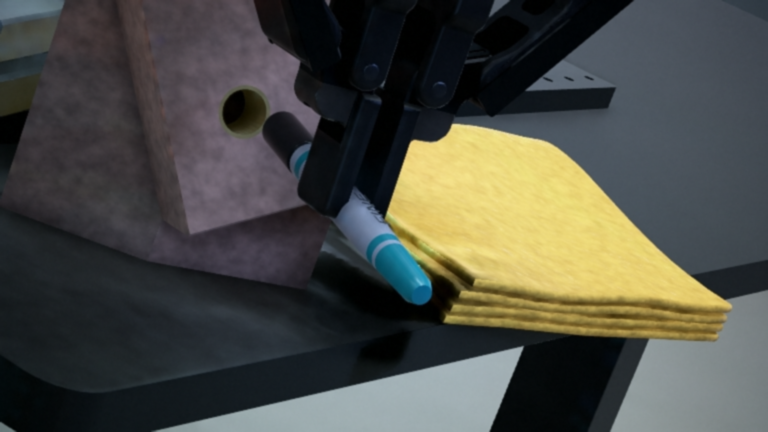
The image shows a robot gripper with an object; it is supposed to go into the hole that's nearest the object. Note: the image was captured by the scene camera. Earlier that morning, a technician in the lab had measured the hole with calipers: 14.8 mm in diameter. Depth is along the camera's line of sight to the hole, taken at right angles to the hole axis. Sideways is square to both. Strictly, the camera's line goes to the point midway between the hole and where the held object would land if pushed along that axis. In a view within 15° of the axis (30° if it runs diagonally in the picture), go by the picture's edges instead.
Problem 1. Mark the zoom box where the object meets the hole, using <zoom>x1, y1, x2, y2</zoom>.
<zoom>210, 40, 340, 170</zoom>
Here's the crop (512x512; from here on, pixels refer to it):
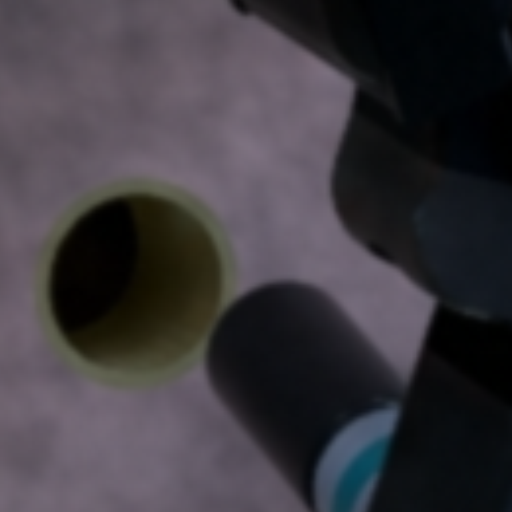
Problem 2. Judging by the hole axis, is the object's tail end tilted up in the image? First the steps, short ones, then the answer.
Leading end at [271, 344]
20 mm back along its center line: [359, 447]
If it were straight, that would be at [353, 380]
The difference has a component of 59.0 px down in the image
At about 12.92 px/mm, that's 59.0 / 12.92 = 4.6 mm
Its tail end leans asin(4.6 / 20) = 13° that way, so its leading end points up in the image
Final answer: No
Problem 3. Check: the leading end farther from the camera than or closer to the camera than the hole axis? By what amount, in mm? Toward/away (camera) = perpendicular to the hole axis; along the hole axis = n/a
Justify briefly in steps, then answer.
Leading end at [271, 344], hole at [136, 284]
Gap along the axis ≈ 22.0 mm
Pushed straight in, it lands at [186, 306]
Its miss has a component of 55.7 px farther from the camera
Scale that way ≈ 11.59 px/mm
Offset = 55.7 / 11.59 = 4.8 mm
Final answer: Farther, 4.8 mm
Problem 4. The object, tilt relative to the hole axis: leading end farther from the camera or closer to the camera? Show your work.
Leading end at [271, 344]
20 mm back along its center line: [359, 447]
If it were straight, that would be at [353, 380]
The difference has a component of 35.9 px farther from the camera
At about 12.08 px/mm, that's 35.9 / 12.08 = 3.0 mm
Its tail end leans asin(3.0 / 20) = 9° that way, so its leading end points closer to the camera
Final answer: Closer
